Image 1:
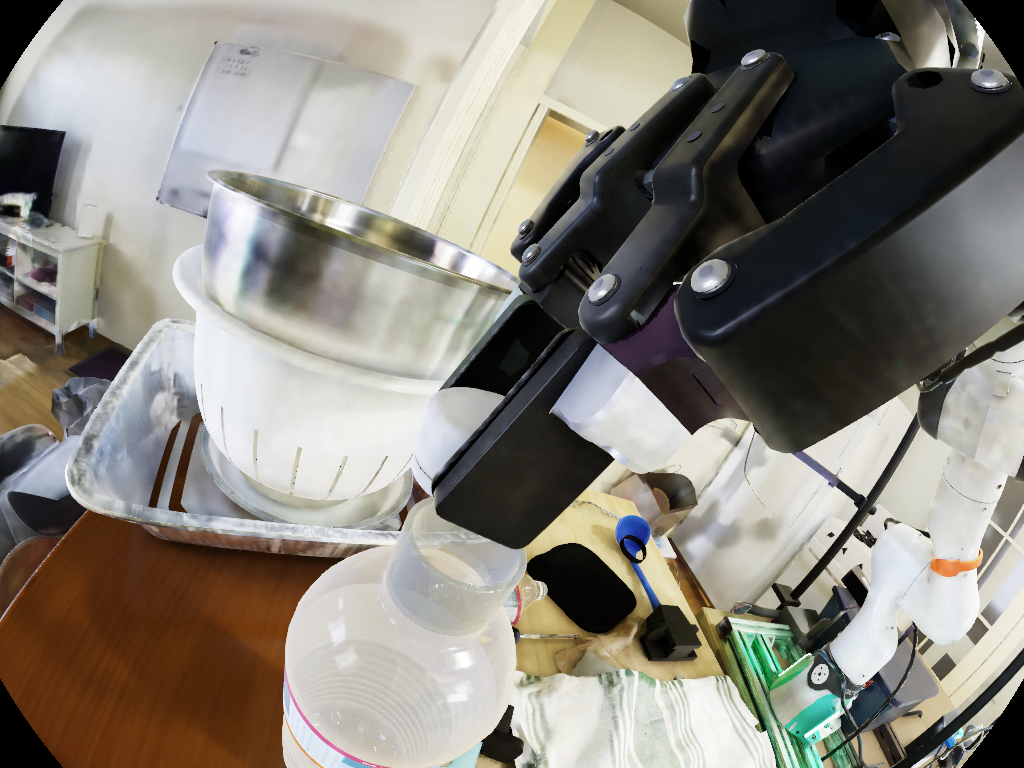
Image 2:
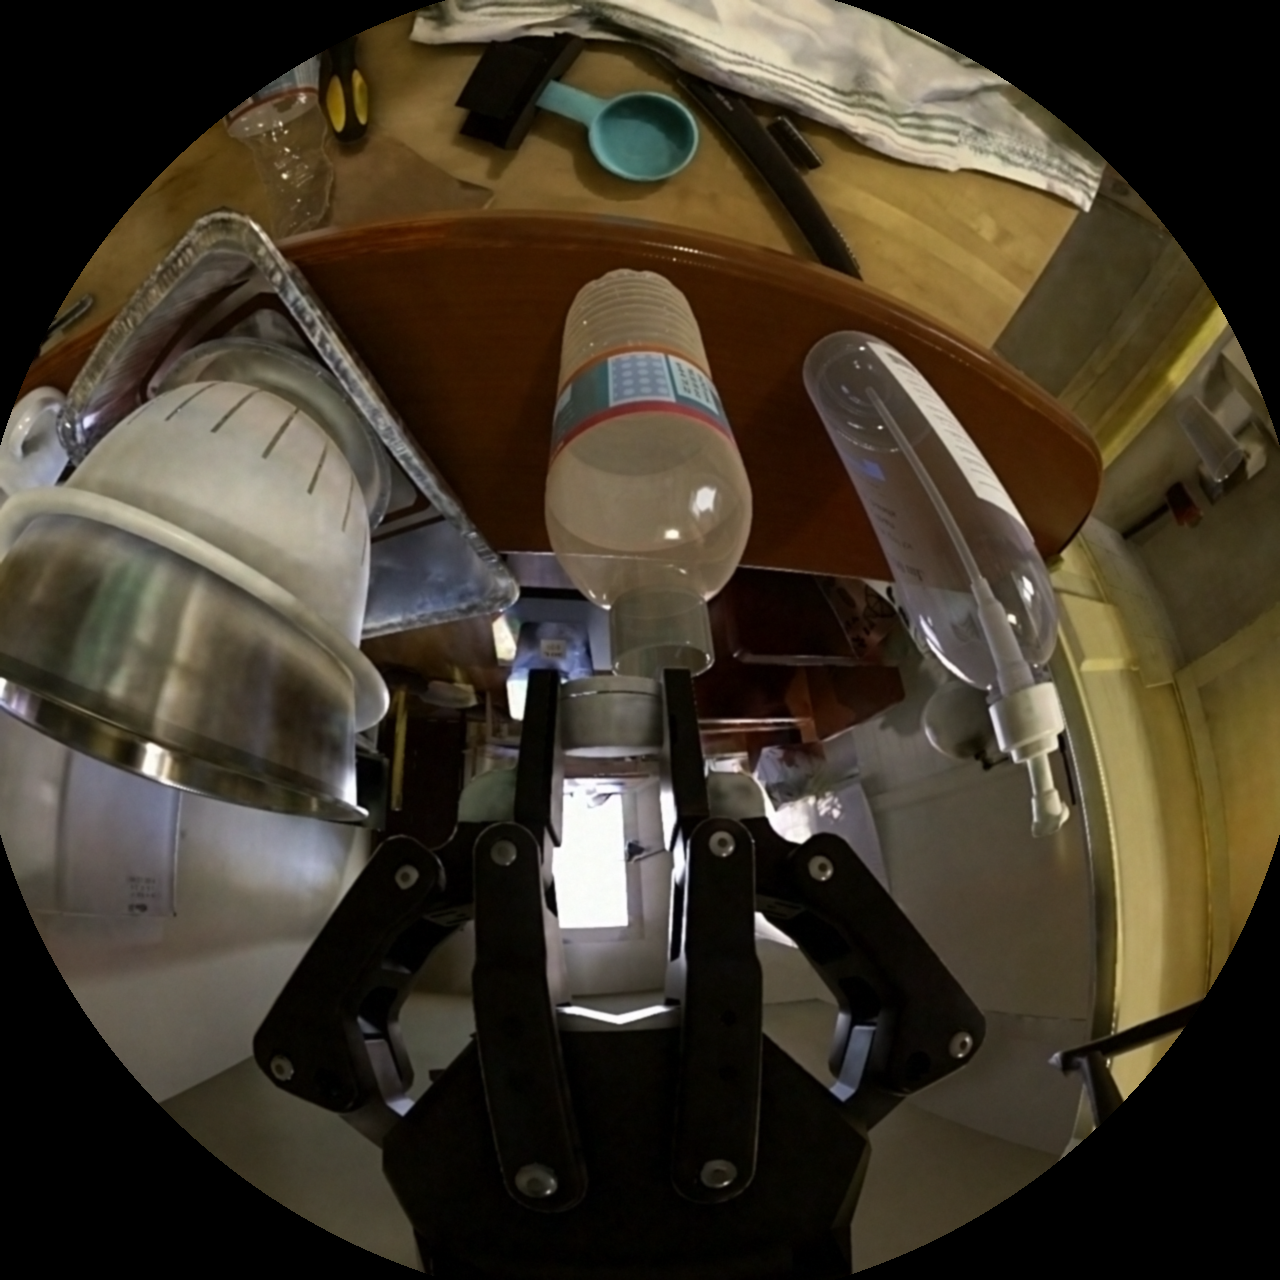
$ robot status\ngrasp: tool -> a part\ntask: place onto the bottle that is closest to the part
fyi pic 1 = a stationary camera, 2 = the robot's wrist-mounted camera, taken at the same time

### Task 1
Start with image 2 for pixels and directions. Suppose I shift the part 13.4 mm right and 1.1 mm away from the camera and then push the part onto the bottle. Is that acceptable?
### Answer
Not yet. Swing the part's tail end 6 degrees toward the camera, pivoting on its leading end. Then make that move, and slide it straight on.
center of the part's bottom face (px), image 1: (470, 475)
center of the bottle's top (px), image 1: (468, 539)
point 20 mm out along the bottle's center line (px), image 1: (511, 461)
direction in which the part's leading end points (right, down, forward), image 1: [-0.31, 0.89, 0.34]
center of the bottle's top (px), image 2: (662, 665)
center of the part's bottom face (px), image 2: (609, 689)
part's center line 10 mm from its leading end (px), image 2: (611, 729)
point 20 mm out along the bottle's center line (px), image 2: (669, 743)
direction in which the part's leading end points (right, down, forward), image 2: [-0.04, -0.94, 0.34]
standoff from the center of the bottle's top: 5.9 mm
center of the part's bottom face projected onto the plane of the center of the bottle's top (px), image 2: (609, 666)
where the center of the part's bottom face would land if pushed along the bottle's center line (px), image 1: (460, 495)
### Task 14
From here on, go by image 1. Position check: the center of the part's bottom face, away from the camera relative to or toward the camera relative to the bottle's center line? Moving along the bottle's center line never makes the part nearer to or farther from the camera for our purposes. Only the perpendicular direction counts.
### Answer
away
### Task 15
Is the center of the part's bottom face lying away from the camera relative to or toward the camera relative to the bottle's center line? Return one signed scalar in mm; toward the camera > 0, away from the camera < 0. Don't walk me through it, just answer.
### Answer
-12.2
